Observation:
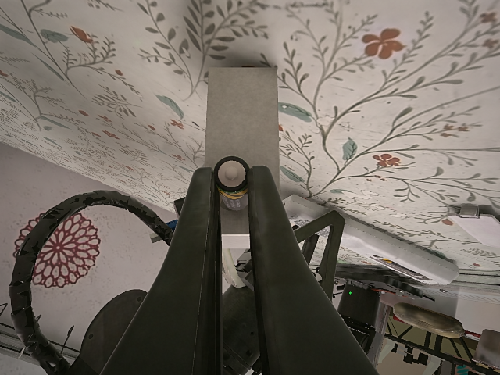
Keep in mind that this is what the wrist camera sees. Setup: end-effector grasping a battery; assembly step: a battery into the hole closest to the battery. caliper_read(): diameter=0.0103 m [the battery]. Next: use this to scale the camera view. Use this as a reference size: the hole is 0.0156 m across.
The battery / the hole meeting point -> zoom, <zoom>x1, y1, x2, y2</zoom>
<zoom>170, 150, 280, 260</zoom>
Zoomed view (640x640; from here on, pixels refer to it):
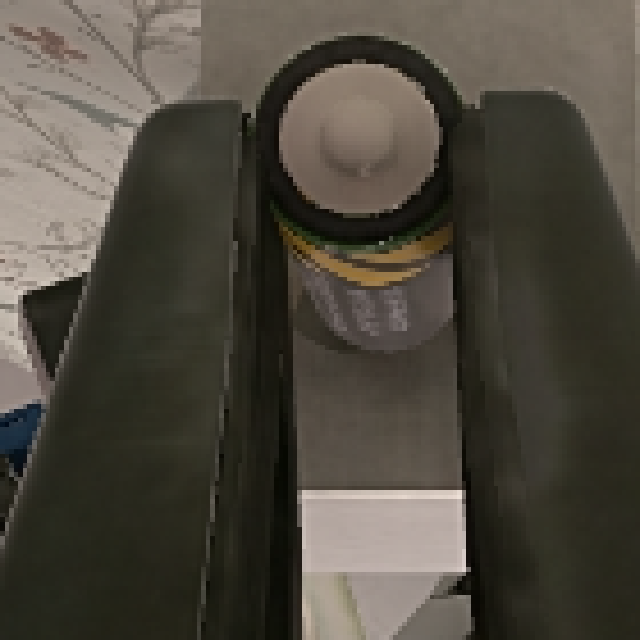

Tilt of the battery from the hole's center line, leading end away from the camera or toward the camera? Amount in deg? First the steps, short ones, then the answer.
If it were straight, the battery would be seen about 16° from end-on
It's seen about 9° from end-on
Its back end leans 16 - 9 = 7° toward the camera, so its leading end points away from the camera
Answer: Away, 7°

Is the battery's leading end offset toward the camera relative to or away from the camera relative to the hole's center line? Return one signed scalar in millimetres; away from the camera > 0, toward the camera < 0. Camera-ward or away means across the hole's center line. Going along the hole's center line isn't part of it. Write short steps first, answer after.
Leading end at (387, 277), hole at (369, 244)
Gap along the axis ≈ 1.2 mm
Pushed straight in, it lands at (387, 282)
Its miss has a component of 39.8 px toward the camera
Scale that way ≈ 13.96 px/mm
Offset = 39.8 / 13.96 = 2.9 mm
Answer: -2.9

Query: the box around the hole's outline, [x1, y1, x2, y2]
[255, 138, 482, 355]

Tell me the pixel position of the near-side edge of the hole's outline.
(386, 353)

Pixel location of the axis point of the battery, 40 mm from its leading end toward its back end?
(362, 152)

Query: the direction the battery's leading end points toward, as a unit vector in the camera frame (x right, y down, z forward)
[-0.01, 0.18, 0.98]
